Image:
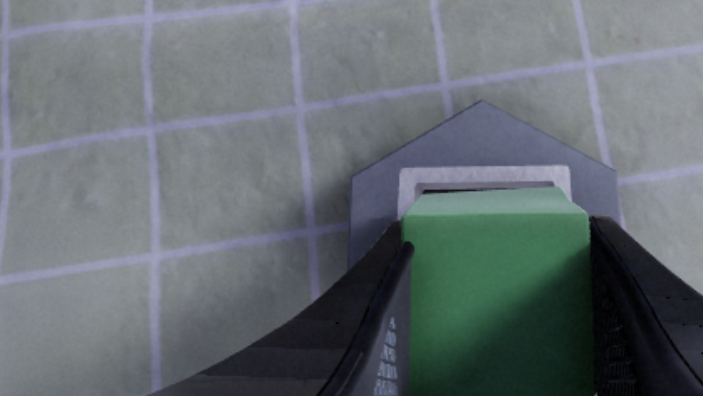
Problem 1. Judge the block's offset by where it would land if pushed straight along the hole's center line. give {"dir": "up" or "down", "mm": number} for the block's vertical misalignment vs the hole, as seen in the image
{"dir": "down", "mm": 1}

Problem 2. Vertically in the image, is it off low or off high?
Low

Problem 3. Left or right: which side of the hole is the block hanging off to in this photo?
right

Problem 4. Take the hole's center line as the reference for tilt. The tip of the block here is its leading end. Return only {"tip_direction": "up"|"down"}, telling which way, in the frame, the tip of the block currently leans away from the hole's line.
{"tip_direction": "up"}

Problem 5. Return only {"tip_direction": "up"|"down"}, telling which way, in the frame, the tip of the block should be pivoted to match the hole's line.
{"tip_direction": "down"}

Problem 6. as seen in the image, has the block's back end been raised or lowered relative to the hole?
it's been lowered.

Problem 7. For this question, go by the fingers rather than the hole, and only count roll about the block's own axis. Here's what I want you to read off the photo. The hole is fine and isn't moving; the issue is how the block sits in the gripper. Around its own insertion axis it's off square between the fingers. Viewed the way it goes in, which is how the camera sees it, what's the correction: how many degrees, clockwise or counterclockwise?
2 degrees clockwise

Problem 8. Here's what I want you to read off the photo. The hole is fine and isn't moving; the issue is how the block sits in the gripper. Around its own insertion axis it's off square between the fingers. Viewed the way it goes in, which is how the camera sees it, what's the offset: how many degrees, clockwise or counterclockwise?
2 degrees counterclockwise

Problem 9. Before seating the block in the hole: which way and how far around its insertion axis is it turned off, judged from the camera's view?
counterclockwise 2°
